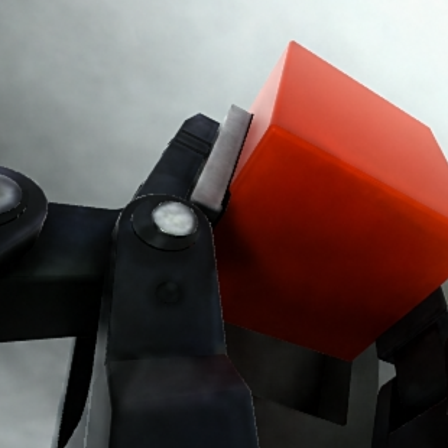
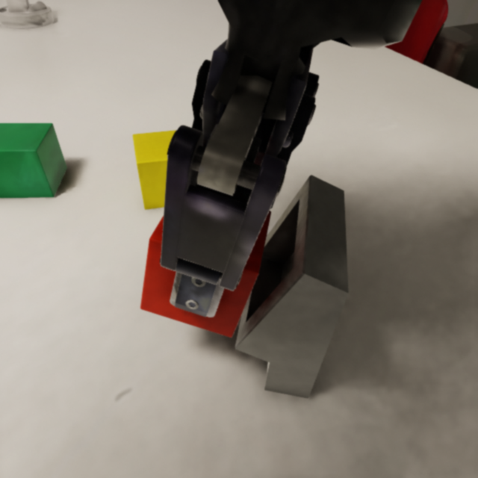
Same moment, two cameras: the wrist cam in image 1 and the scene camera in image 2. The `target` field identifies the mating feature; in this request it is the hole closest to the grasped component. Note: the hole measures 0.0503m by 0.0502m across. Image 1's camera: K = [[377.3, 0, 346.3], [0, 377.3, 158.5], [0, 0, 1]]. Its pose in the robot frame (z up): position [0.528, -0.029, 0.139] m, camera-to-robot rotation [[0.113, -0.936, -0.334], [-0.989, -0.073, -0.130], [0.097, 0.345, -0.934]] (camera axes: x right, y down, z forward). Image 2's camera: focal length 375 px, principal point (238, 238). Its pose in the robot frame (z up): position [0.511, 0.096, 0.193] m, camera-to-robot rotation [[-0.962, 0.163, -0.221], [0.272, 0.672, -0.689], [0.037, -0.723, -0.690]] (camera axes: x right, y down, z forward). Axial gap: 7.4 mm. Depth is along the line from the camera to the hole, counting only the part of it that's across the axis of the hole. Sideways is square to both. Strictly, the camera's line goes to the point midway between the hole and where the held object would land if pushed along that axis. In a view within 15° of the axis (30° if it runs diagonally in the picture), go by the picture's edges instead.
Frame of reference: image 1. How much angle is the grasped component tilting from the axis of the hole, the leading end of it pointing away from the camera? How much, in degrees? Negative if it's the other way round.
-10
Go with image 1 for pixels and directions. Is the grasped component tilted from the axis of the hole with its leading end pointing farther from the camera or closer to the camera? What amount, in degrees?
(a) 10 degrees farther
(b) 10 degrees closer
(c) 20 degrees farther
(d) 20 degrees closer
b
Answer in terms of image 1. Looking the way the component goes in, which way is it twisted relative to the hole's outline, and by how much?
Counterclockwise, 5°
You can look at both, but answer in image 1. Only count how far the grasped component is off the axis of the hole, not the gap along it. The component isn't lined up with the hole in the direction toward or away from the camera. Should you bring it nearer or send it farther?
Nearer
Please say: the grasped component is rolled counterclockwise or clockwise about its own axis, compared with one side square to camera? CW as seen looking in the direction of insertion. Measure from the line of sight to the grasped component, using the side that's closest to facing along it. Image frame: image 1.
Counterclockwise
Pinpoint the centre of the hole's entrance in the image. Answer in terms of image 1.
(282, 299)
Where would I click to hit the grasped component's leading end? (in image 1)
(274, 255)
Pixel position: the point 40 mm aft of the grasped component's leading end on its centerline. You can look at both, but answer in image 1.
(354, 155)
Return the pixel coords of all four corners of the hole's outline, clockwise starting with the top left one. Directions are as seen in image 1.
(231, 199), (361, 262), (346, 427), (152, 360)
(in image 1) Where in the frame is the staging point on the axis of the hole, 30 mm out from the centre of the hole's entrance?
(335, 248)
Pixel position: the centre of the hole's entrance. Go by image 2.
(272, 260)
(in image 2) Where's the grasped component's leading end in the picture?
(252, 273)
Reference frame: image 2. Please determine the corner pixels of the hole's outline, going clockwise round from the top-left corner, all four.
(299, 198), (292, 268), (245, 322), (258, 254)
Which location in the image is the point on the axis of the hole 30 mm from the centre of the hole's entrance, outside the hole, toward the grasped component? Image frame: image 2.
(220, 237)
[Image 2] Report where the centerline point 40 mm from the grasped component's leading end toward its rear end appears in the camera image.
(178, 250)
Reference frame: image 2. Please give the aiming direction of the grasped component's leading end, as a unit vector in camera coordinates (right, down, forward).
[0.95, 0.31, 0.02]
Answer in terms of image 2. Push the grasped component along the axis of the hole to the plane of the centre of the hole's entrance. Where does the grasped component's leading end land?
(265, 279)
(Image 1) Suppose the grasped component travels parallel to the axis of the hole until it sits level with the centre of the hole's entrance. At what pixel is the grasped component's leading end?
(263, 268)
